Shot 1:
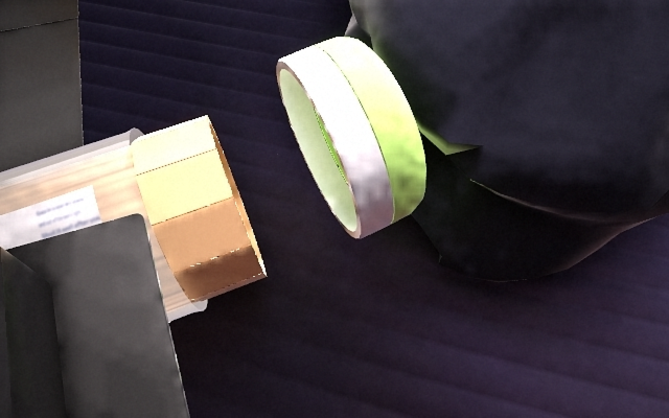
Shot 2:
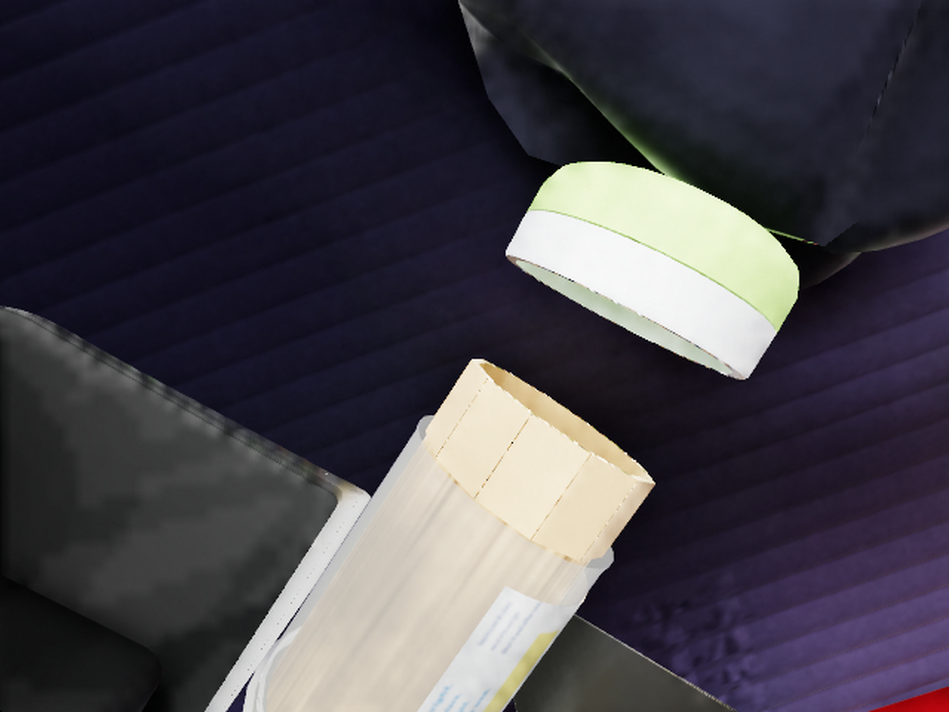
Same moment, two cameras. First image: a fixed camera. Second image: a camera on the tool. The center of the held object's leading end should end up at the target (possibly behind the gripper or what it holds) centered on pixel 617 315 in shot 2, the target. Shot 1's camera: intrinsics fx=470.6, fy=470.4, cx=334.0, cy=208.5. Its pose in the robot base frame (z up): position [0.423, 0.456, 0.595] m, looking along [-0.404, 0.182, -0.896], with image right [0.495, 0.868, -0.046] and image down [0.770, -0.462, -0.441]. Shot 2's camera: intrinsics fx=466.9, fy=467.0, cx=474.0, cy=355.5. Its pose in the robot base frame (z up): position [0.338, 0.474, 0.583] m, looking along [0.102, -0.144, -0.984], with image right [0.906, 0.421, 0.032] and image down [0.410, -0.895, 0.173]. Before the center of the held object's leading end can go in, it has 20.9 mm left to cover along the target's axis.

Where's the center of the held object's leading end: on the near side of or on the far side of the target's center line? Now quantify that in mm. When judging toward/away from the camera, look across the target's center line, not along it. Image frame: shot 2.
far side, 2.1 mm
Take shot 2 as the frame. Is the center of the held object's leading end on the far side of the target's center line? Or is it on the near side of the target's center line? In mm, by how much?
far side, 2.1 mm
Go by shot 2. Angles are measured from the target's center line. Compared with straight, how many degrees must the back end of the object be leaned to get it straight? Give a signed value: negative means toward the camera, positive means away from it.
+3°
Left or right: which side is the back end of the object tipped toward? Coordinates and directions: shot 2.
Left
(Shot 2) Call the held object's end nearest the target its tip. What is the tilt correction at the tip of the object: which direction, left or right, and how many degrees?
Left, 4°
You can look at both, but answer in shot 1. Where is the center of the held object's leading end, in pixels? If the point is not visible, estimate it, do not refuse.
[237, 196]
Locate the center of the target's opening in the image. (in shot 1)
[316, 153]
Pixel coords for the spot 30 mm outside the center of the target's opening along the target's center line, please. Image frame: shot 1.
[196, 206]
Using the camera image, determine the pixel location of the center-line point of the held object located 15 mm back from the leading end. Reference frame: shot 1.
[173, 219]
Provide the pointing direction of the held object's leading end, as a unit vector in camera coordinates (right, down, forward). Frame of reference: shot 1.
[0.93, -0.34, 0.14]
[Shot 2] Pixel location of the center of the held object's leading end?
[560, 415]
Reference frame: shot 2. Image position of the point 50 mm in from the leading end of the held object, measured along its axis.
[418, 622]
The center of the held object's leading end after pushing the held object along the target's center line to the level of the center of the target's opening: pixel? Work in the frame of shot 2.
[617, 317]
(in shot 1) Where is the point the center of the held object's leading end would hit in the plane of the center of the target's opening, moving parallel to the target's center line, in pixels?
[318, 160]
